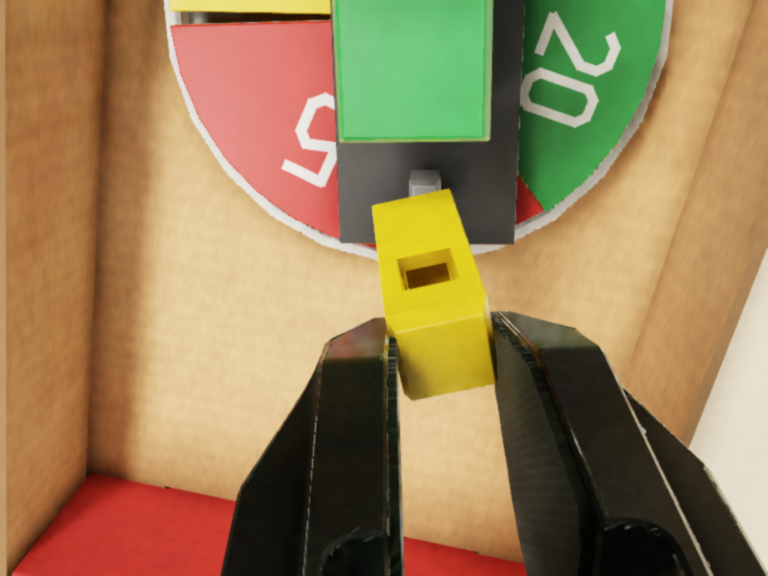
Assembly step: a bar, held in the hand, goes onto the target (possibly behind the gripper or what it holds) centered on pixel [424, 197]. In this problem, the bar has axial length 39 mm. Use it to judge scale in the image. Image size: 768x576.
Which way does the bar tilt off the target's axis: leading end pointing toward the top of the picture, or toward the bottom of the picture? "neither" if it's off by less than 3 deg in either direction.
up

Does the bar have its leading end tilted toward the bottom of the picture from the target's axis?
no

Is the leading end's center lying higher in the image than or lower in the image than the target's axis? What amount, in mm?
0 mm

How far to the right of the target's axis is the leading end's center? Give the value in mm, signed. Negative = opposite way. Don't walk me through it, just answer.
0

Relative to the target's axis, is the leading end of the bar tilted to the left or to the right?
left

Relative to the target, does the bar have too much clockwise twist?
No.

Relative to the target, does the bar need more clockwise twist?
Yes.

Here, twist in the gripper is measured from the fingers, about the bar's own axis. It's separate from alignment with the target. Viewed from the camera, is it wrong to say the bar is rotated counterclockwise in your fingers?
No

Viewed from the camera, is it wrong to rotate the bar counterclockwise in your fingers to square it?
Yes

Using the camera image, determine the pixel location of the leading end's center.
(417, 231)

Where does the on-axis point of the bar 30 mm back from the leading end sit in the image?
(438, 323)

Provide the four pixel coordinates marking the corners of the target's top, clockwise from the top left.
(410, 183), (438, 183), (438, 211), (410, 210)

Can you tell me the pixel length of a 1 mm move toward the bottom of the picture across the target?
4.7

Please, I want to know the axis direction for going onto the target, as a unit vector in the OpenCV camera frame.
[0.09, -0.35, 0.93]

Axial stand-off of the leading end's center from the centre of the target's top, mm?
Unclear from nearly end-on: roughly 17 to 34 mm. A look from the side would settle it.

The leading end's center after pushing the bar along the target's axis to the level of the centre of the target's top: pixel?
(423, 199)

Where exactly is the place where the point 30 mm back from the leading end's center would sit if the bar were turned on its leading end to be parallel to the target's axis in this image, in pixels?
(407, 290)
